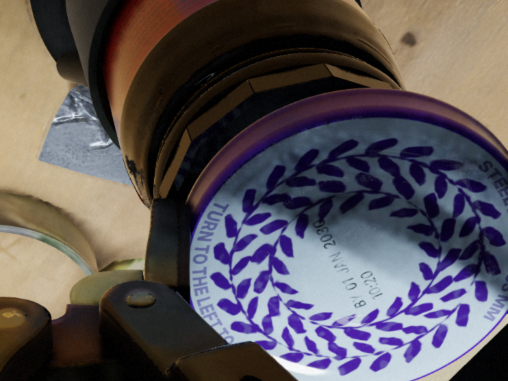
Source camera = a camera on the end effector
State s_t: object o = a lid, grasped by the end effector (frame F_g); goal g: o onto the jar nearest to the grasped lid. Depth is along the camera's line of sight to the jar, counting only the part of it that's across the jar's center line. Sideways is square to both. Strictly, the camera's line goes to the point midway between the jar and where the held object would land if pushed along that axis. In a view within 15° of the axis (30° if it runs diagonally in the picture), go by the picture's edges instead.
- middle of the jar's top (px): [301, 204]
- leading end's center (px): [348, 245]
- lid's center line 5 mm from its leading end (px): [353, 260]
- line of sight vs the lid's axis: 36.5 deg
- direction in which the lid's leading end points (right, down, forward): [0.01, -0.54, 0.84]
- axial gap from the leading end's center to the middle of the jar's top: 20 mm
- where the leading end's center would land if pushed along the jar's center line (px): [317, 187]
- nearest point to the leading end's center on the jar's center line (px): [331, 263]
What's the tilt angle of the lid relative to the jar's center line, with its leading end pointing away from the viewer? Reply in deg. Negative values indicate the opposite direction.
+7.0
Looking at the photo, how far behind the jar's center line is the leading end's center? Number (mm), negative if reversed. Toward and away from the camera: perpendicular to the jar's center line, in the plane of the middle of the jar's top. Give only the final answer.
-2
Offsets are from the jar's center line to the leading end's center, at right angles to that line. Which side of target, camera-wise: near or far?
Near.
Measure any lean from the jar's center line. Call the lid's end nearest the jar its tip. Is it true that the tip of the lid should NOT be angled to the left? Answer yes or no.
no
